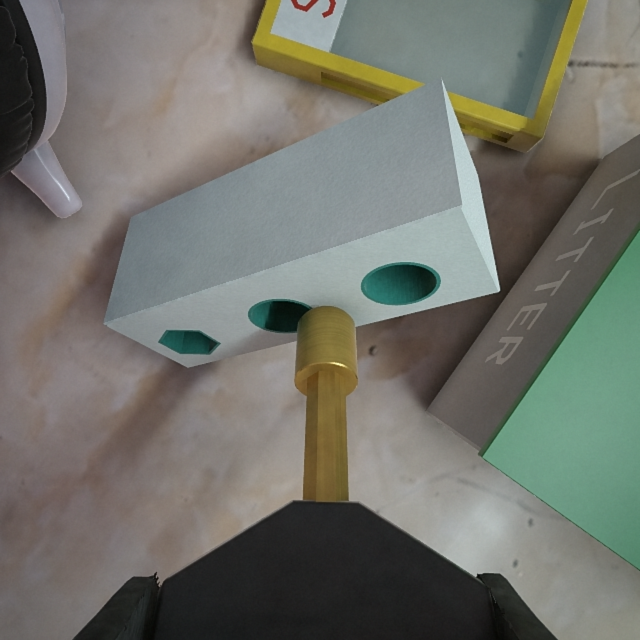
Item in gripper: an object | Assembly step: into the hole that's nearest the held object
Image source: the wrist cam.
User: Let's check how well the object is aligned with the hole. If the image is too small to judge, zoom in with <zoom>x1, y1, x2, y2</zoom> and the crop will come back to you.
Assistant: <zoom>120, 210, 460, 550</zoom>
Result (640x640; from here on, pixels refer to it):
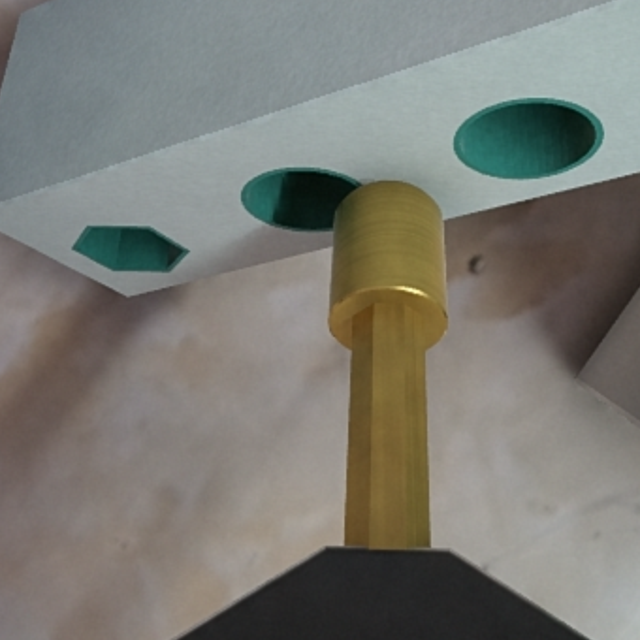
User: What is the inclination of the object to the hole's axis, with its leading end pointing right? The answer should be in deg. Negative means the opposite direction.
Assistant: 1
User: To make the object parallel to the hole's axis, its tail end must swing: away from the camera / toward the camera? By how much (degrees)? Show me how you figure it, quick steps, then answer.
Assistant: If it were straight, the object would be seen about 61° from end-on
It's seen about 46° from end-on
Its tail end leans 61 - 46 = 15° toward the camera, so its leading end points away from the camera
So: 15 degrees away
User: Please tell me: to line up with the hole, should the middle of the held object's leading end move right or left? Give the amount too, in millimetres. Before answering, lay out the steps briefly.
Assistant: Leading end at (388, 212), hole at (307, 201)
Gap along the axis ≈ 2.0 mm
Pushed straight in, it lands at (388, 201)
Its miss has a component of 81.5 px right
Scale that way ≈ 6.29 px/mm
Offset = 81.5 / 6.29 = 13.0 mm
So: 13.0 mm left
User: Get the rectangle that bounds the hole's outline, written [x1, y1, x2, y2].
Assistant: [247, 170, 366, 229]
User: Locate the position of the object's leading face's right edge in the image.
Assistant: (440, 214)
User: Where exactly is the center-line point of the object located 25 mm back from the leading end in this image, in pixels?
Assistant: (387, 342)
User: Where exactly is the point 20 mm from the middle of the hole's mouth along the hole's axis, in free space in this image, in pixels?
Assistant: (300, 319)
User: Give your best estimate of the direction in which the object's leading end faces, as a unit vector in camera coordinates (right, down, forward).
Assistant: [0.01, -0.72, 0.70]
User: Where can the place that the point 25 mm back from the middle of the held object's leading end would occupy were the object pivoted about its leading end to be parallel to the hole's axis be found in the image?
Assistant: (387, 364)
